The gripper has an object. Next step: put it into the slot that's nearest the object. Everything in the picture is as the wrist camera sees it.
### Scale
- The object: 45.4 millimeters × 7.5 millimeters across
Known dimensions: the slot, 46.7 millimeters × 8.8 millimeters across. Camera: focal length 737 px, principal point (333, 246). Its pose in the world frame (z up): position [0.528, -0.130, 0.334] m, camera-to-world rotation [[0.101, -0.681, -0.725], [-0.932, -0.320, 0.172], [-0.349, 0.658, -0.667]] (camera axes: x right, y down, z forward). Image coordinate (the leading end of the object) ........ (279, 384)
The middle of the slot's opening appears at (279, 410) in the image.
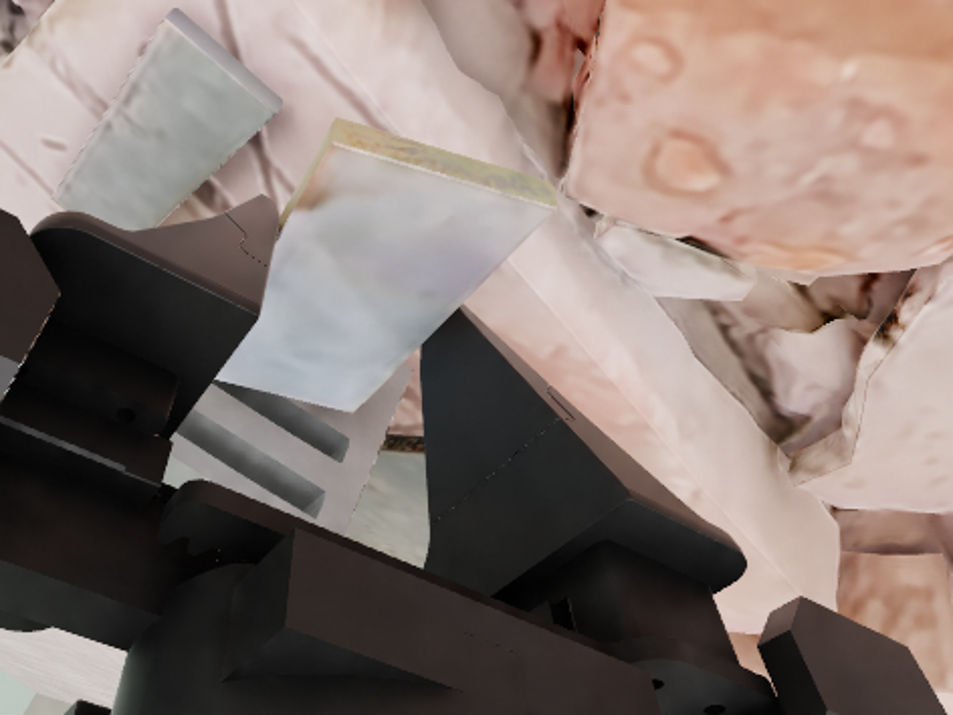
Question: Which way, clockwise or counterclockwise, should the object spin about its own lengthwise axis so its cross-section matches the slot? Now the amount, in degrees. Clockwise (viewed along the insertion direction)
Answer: 20.0° clockwise

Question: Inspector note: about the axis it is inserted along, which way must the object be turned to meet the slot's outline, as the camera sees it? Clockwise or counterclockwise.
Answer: clockwise

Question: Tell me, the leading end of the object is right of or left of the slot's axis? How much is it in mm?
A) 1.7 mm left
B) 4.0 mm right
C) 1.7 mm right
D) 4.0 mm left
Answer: D

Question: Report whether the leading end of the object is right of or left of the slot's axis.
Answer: Left

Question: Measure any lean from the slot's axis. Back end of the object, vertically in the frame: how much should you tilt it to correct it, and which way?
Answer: 1.5°, up

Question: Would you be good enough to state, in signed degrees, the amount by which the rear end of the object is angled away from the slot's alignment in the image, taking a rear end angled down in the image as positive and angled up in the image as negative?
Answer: +1.5°

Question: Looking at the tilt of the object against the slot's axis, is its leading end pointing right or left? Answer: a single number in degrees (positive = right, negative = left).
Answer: 1.2

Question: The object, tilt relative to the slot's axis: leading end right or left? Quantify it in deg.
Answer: 1.2° right

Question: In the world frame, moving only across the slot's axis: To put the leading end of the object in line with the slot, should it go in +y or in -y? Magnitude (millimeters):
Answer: 4.3 mm -y

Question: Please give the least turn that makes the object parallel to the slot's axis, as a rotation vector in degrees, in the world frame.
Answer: [1, 2, -1]

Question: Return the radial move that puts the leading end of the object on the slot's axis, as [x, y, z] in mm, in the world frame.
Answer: [-1.3, -4.3, 0.5]

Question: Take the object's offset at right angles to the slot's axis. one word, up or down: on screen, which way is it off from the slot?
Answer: up

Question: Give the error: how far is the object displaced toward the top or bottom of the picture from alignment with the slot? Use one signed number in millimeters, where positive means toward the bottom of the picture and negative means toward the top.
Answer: -2.2 mm

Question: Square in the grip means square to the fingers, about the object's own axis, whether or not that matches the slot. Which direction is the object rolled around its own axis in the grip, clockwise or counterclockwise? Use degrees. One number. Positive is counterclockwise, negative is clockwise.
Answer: 7.8

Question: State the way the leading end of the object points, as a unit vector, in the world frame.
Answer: [-0.96, 0.29, -0.03]

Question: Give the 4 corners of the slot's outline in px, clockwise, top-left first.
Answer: (218, 356), (352, 440), (341, 465), (203, 379)

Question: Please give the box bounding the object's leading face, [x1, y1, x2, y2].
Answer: [198, 353, 354, 413]

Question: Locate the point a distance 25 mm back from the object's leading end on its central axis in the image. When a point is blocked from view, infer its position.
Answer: (308, 345)

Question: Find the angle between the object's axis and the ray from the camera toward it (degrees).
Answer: 29.0

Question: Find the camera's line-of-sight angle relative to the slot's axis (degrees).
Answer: 29.5

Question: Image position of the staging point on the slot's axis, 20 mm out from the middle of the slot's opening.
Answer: (302, 381)

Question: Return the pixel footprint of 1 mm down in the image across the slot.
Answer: 3.2

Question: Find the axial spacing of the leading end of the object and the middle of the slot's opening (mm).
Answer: 11.9

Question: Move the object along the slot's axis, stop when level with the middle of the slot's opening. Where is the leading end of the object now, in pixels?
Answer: (266, 401)

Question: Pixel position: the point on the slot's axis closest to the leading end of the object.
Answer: (292, 393)
